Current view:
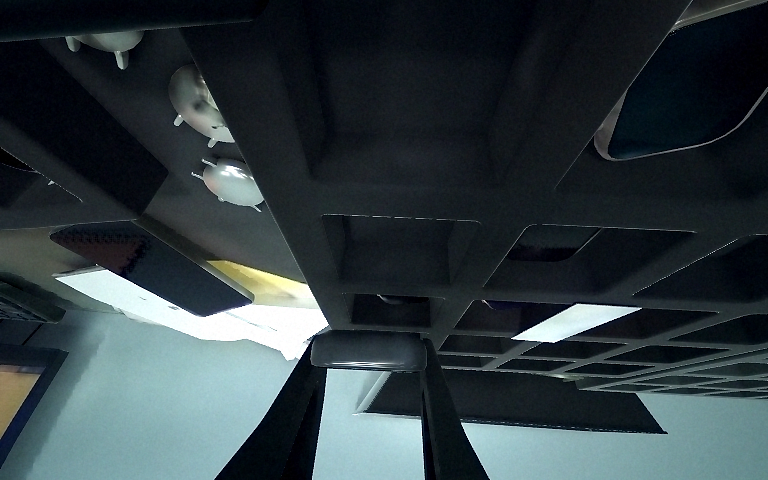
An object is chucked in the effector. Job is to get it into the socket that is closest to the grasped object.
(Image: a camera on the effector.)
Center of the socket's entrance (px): [396, 258]
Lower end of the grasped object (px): [373, 335]
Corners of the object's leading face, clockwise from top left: [315, 327], [422, 332], [414, 340], [339, 337]
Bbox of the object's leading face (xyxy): [315, 327, 422, 340]
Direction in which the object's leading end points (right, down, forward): [0.04, -0.92, 0.39]
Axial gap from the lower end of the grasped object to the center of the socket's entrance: 36.0 mm
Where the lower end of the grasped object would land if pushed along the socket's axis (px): [379, 252]
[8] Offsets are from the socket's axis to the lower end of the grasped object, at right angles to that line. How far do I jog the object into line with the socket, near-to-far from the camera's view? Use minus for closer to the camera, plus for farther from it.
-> +4.5 mm
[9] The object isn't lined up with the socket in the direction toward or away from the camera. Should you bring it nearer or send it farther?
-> Farther
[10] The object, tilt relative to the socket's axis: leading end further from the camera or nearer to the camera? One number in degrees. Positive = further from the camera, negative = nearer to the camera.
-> -10
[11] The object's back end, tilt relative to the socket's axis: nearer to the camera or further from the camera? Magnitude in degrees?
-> Further, 10°
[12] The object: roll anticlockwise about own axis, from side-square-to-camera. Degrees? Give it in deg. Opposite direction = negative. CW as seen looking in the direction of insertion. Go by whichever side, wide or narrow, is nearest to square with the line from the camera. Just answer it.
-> 5
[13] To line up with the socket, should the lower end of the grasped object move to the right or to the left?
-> Right
